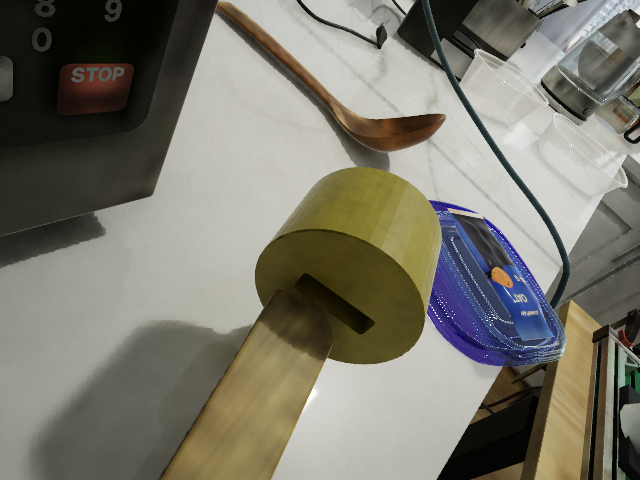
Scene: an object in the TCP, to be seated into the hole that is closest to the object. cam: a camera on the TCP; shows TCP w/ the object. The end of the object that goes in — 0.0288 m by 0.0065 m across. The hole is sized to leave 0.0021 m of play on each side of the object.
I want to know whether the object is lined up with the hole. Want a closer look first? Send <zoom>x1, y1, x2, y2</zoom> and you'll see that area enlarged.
<zoom>150, 120, 510, 480</zoom>
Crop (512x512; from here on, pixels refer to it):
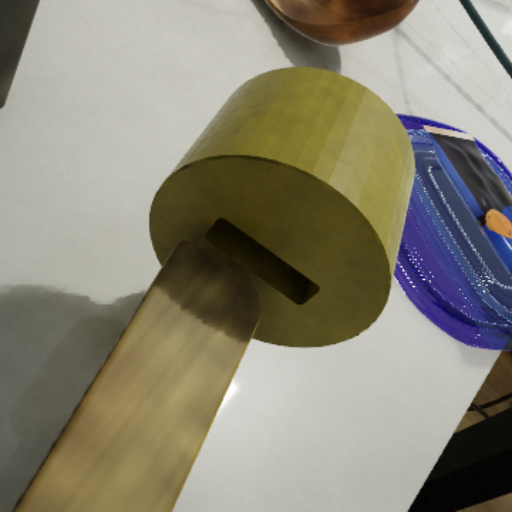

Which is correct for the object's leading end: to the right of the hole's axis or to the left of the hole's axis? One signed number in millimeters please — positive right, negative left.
-7.8

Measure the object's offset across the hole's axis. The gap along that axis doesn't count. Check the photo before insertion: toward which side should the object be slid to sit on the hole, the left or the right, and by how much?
The right, 7.8 mm

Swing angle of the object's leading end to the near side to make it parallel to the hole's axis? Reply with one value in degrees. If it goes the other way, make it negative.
3

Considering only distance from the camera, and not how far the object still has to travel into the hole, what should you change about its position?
Move it closer to the camera

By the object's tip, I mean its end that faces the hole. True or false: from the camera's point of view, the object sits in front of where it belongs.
False

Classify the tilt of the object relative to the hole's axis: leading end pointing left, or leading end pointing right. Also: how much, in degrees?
Right, 1 degree
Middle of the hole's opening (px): (261, 262)
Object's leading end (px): (225, 269)
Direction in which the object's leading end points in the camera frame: [0.34, -0.51, 0.79]
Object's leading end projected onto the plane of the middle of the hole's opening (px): (229, 262)
